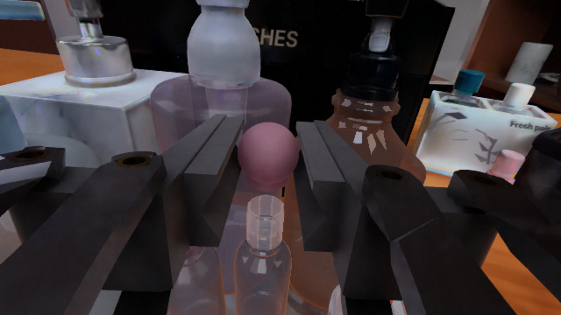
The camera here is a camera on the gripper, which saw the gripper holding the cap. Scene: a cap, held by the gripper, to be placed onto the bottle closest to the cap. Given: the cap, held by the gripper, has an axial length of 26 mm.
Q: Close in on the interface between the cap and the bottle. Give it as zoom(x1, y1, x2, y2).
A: zoom(190, 80, 340, 230)
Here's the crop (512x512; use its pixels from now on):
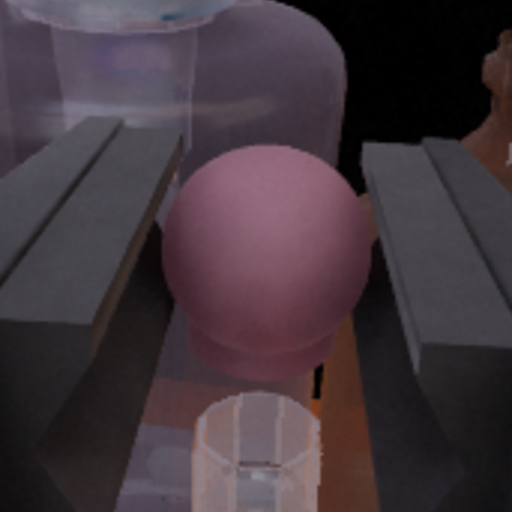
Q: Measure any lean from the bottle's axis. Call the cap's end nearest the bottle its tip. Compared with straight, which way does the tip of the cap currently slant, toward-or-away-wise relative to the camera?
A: Away from the camera
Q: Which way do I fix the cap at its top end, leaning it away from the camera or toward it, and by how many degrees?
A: Away from the camera, 4.3°
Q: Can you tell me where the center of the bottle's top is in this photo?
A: (259, 429)
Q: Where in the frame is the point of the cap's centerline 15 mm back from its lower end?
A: (268, 235)
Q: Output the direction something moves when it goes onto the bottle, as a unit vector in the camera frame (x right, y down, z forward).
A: [-0.06, 0.86, 0.50]
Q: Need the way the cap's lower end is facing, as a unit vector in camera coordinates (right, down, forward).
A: [-0.08, 0.82, 0.56]
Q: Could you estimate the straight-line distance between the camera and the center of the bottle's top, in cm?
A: 12.6 cm
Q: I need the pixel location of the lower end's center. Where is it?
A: (262, 332)
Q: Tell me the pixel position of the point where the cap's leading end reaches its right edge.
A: (336, 336)
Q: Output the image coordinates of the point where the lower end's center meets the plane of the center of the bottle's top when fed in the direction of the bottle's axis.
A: (257, 429)
